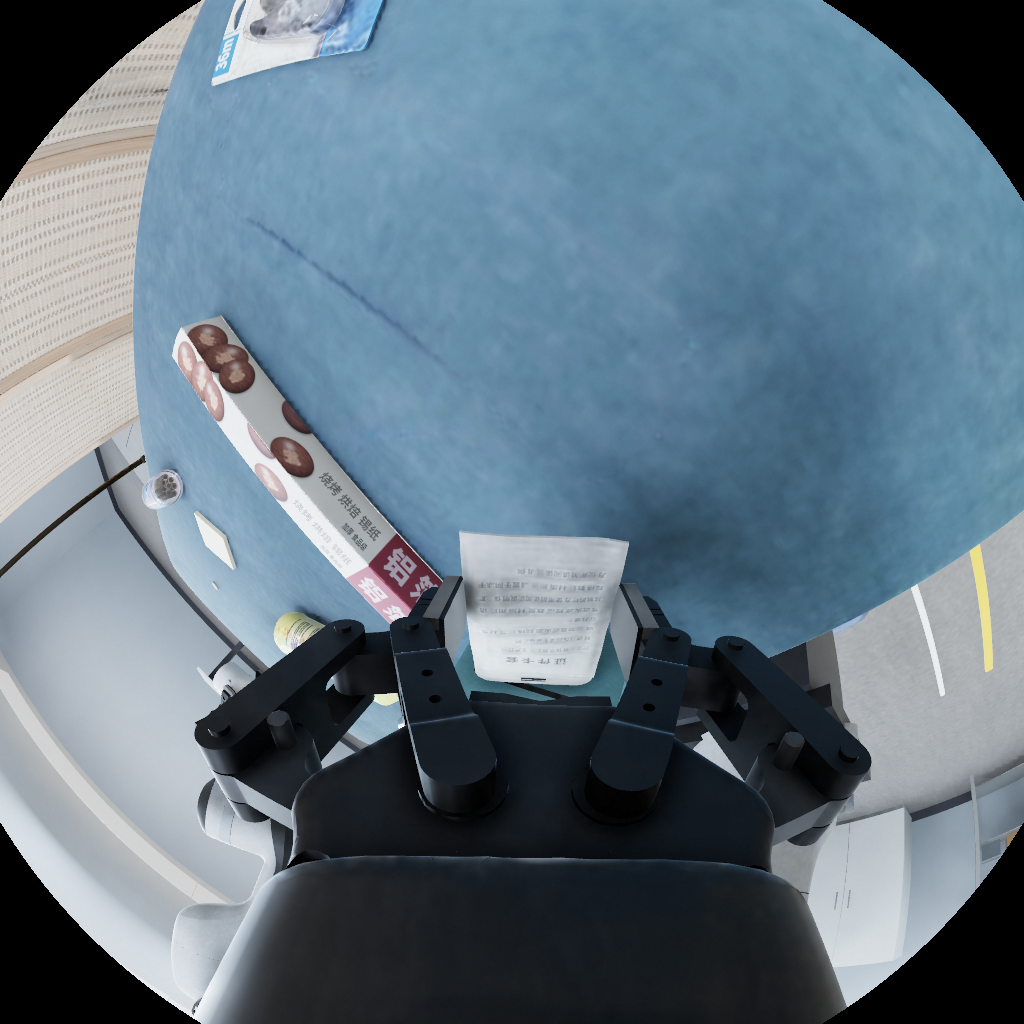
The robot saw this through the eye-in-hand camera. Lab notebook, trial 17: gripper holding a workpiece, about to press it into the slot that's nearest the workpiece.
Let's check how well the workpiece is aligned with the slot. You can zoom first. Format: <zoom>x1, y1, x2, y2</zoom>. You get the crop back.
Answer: <zoom>440, 500, 690, 750</zoom>
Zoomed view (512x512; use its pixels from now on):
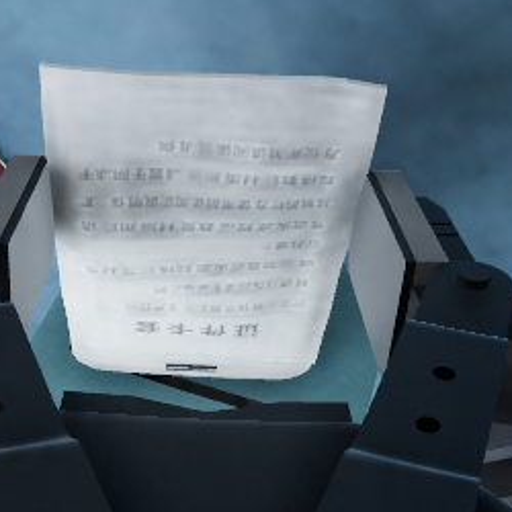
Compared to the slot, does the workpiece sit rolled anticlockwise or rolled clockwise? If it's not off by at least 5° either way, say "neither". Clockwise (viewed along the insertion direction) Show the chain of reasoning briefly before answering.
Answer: Across its leading end, its midline runs from [93, 368] to [290, 378]
Matched to the slot, that would run from [101, 344] to [286, 404]
So it's rolled about 18° anticlockwise
So: Anticlockwise
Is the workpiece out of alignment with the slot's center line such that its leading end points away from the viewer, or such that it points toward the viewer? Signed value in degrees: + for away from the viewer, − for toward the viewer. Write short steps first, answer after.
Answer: If it were straight, the workpiece would be seen about 30° from end-on
It's seen about 29° from end-on
Its tail end leans 30 - 29 = 1° toward the viewer, so its leading end points away from the viewer
So: 1
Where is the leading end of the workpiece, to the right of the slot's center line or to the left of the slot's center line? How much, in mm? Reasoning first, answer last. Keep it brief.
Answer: Leading end at [192, 375], slot at [191, 387]
Gap along the axis ≈ 2.9 mm
Pushed straight in, it lands at [191, 380]
Its miss has a component of 0.1 px to the right
Scale that way ≈ 4.11 px/mm
Offset = 0.1 / 4.11 = 0.0 mm
So: 0.0 mm
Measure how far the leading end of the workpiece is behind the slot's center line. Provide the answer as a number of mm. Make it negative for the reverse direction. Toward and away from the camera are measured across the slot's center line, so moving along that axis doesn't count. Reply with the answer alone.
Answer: 1.9
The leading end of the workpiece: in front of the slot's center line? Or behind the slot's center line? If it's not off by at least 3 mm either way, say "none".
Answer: none
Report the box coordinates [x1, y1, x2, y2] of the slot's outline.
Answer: [80, 349, 308, 422]
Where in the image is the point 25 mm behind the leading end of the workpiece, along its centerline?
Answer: [196, 321]
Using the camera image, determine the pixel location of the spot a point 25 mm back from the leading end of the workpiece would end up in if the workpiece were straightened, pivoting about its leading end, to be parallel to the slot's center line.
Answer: [195, 319]
